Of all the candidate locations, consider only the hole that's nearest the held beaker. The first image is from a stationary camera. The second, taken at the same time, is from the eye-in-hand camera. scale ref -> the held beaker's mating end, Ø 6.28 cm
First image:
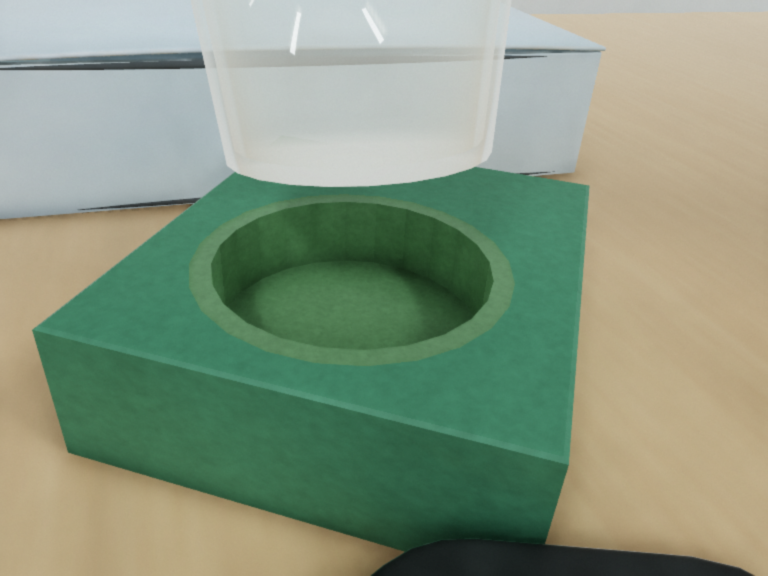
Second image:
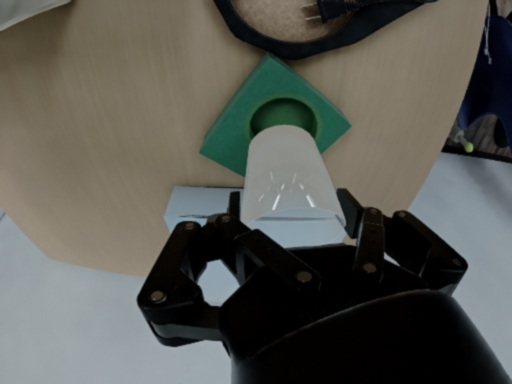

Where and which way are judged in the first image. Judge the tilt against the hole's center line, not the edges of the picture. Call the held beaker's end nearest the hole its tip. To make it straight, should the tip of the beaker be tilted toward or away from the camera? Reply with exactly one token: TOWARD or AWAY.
AWAY
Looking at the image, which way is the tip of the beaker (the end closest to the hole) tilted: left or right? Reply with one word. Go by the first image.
right
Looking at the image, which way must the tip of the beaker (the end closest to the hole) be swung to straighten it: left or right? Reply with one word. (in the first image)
left
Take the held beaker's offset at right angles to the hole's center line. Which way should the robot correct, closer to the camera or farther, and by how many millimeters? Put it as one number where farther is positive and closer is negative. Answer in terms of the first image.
-9 mm
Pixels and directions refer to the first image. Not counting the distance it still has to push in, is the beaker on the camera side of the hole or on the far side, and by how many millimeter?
On the far side, 9 mm.
